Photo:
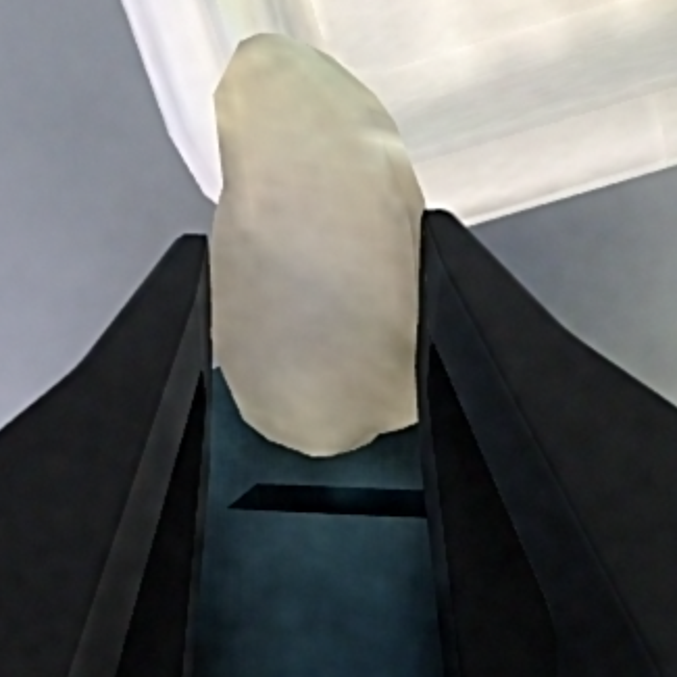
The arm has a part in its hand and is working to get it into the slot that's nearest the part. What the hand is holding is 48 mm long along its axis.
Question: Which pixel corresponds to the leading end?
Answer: x=336, y=454
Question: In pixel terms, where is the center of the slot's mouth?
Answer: x=345, y=500
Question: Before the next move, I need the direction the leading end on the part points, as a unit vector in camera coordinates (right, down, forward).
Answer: [0.09, 0.93, 0.36]
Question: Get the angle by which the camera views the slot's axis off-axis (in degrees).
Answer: 38
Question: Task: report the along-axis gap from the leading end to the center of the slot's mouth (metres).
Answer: 0.0023
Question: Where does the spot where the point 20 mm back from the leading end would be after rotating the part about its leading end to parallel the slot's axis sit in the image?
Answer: x=318, y=330
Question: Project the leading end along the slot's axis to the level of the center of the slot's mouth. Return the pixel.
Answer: x=338, y=467
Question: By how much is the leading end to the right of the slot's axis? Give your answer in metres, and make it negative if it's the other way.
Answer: -0.0004
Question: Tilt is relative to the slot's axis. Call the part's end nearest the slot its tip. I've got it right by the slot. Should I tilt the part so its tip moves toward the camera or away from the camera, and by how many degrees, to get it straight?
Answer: Tip away from the camera, 22°
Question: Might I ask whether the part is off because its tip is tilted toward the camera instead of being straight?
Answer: Yes
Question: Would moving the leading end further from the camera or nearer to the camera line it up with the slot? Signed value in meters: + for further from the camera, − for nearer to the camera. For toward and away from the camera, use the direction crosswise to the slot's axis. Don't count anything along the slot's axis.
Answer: -0.0051
